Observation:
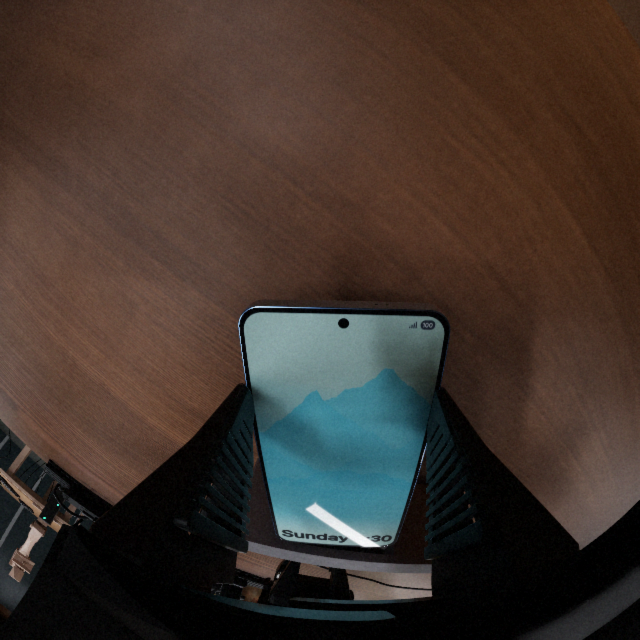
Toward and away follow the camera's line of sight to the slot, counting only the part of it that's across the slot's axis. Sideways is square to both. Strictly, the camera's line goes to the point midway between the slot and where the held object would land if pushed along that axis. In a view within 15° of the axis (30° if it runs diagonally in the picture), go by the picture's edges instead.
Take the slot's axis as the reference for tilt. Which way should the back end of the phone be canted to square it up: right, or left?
It should be canted right.
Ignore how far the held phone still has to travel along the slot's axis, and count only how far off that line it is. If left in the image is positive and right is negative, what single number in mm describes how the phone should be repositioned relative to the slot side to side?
-1 mm
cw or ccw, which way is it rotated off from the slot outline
ccw
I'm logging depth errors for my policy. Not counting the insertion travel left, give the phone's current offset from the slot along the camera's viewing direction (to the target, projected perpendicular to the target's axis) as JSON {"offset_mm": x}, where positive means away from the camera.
{"offset_mm": -3}
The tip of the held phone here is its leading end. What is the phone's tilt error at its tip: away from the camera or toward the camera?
The tip is off by 5.3° toward the camera.
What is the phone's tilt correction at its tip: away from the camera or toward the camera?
The tip needs 5.3° away from the camera.
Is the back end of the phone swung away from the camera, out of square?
Yes
